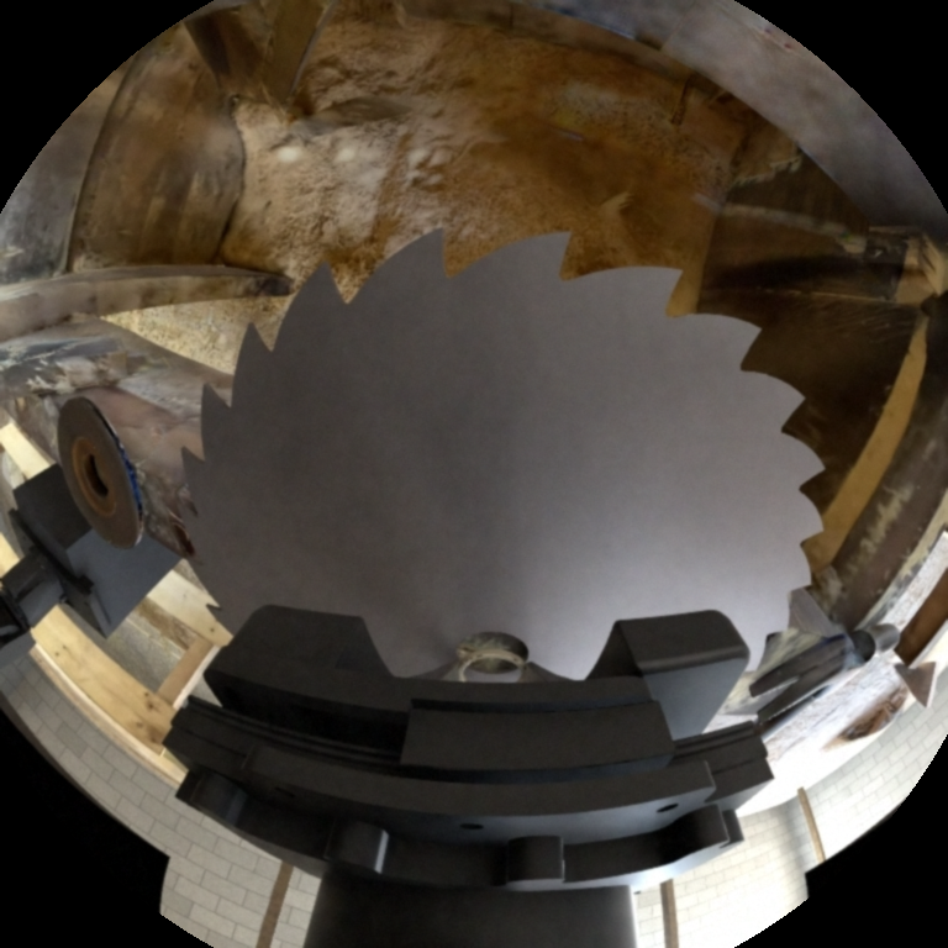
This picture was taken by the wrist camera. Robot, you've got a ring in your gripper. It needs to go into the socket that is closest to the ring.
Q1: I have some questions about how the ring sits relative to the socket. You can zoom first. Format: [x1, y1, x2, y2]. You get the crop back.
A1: [440, 590, 570, 720]
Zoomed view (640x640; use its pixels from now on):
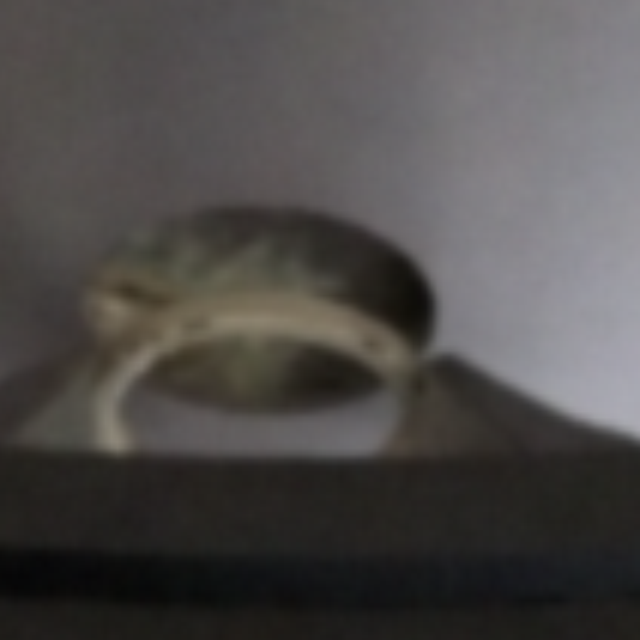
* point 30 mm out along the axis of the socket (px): x=240, y=618
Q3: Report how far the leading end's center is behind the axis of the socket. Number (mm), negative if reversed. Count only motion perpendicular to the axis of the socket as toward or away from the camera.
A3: 9.3
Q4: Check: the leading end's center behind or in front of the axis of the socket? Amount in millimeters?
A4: 9.3 mm behind
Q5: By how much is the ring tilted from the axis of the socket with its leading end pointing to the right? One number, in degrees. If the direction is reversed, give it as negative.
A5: -1
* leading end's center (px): x=259, y=402
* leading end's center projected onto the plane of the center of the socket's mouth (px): x=260, y=380
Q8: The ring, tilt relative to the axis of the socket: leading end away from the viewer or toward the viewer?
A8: away
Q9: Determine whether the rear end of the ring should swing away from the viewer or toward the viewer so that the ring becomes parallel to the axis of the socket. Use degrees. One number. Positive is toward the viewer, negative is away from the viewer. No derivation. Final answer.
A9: -5
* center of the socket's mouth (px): x=260, y=318
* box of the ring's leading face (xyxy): [89, 290, 430, 500]
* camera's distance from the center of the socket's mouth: 16.3 cm
